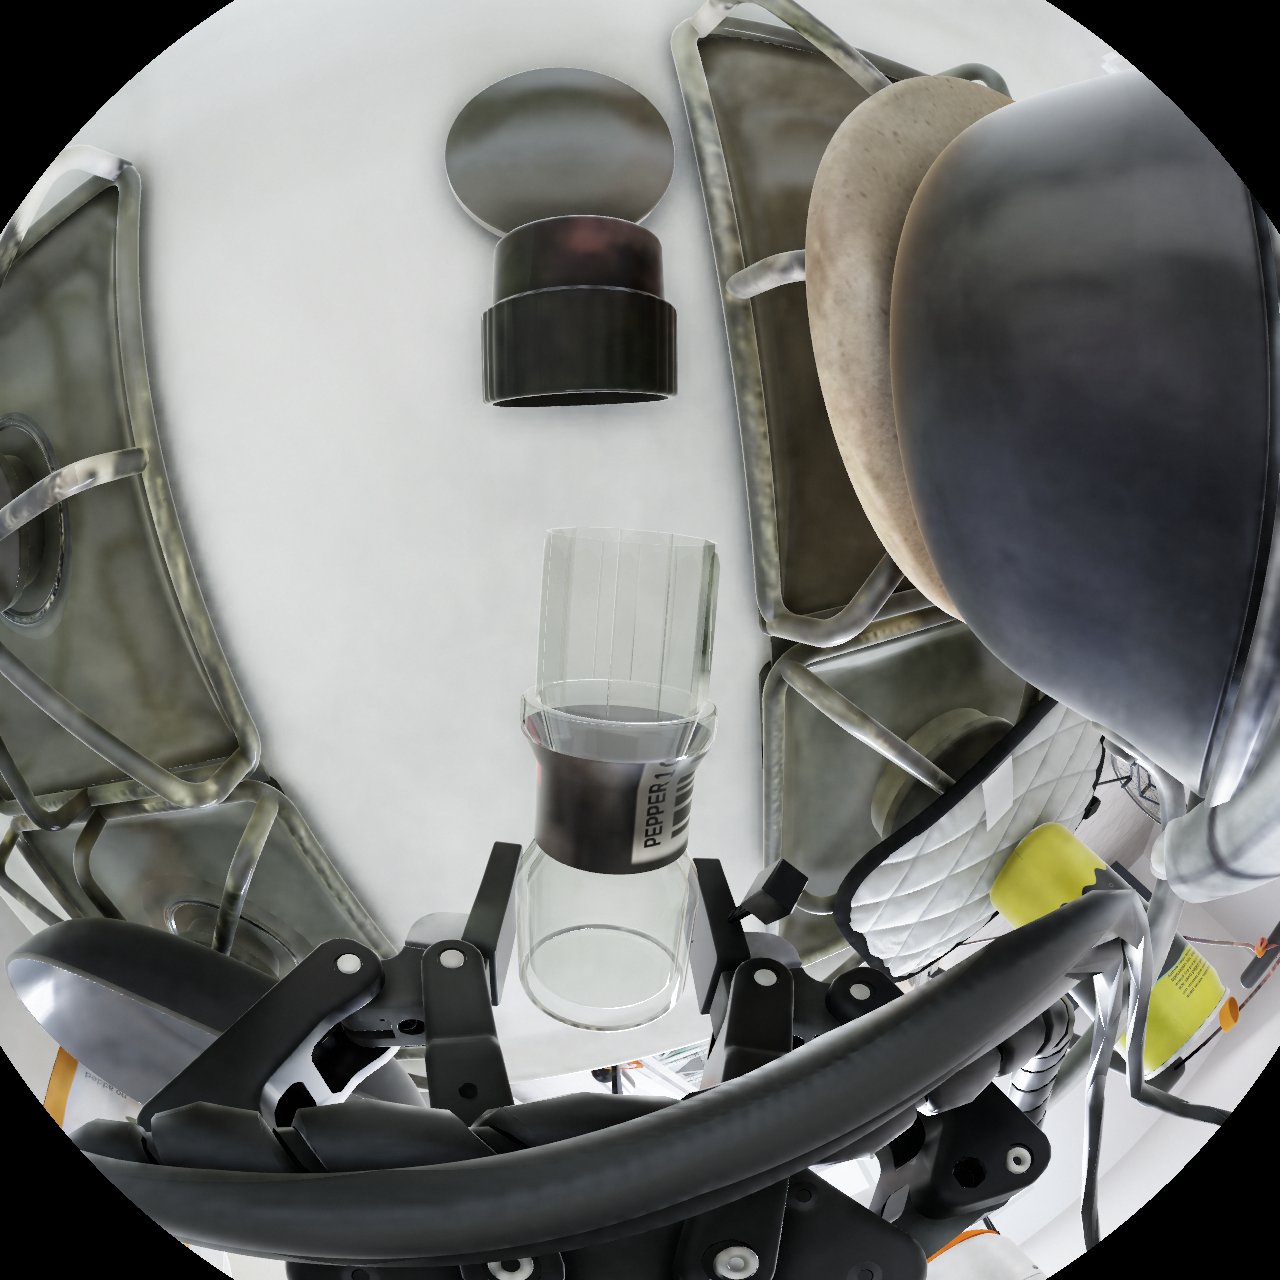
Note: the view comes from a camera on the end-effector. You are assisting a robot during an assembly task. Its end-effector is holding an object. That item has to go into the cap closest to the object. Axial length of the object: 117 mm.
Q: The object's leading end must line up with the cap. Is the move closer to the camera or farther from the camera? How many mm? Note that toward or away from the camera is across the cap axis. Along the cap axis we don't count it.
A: Can't tell exactly from this view: somewhere between 1.0 mm farther and 13.0 mm farther. A closer look or another angle would help.

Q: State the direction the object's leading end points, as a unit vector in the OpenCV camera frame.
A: [0.08, -0.99, -0.12]

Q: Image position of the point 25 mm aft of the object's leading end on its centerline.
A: x=623, y=653

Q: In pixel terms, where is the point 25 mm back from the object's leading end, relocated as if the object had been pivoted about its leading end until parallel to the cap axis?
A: x=634, y=645

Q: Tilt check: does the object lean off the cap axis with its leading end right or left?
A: right

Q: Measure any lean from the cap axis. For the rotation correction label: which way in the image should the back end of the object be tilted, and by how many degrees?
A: Right, 6°

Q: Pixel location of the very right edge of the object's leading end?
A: x=717, y=543

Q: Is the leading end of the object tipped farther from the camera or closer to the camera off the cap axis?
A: farther

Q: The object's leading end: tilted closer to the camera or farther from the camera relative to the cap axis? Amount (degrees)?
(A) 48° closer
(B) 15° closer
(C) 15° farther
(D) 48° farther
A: C

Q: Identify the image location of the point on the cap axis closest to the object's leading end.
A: x=584, y=528

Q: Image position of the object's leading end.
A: x=632, y=536

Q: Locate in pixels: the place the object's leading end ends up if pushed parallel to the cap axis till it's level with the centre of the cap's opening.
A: x=629, y=394

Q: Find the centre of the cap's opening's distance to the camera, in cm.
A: 12.1 cm

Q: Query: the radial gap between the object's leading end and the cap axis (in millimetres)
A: 15.4
